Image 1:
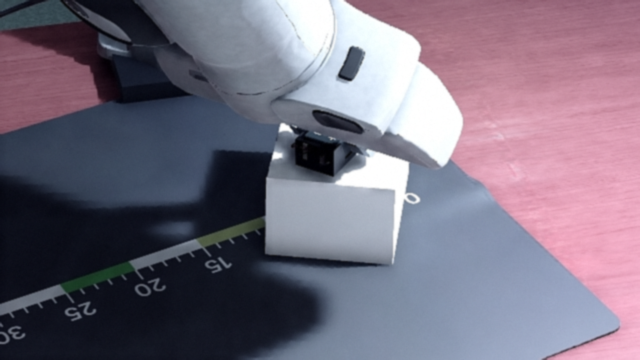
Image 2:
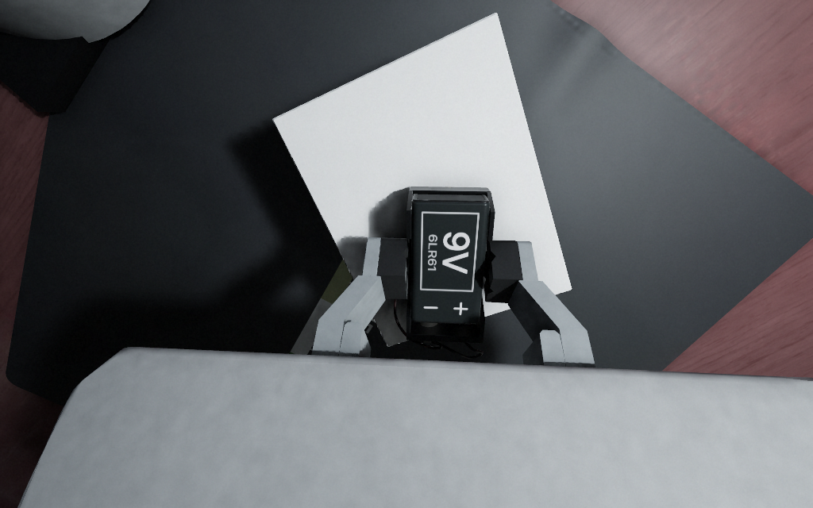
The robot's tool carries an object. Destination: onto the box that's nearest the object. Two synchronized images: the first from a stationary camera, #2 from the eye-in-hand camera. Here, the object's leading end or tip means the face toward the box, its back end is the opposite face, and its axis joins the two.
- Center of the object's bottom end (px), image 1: (335,150)
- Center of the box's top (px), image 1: (340,136)
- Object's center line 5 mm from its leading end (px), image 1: (335,144)
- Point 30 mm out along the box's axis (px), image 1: (341,99)
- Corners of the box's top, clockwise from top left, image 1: (288,88), (412,97), (395,188), (265,178)
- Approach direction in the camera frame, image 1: [0.00, 0.81, 0.58]
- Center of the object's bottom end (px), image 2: (445,254)
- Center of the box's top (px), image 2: (432,210)
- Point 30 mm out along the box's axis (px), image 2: (433,235)
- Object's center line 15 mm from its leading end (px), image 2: (446,269)
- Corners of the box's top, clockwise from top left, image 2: (270,118), (497,9), (573,290), (387,348)
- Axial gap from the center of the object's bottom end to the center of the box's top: 1.9 mm
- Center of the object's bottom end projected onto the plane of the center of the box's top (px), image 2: (445,253)
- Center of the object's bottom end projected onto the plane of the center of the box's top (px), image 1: (335,152)
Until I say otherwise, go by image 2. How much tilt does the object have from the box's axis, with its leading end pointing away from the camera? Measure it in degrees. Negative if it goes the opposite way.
1
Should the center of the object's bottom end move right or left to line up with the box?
Left
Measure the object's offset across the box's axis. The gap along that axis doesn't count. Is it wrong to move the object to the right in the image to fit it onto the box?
Yes
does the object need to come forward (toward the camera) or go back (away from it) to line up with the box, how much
forward, 18.4 mm
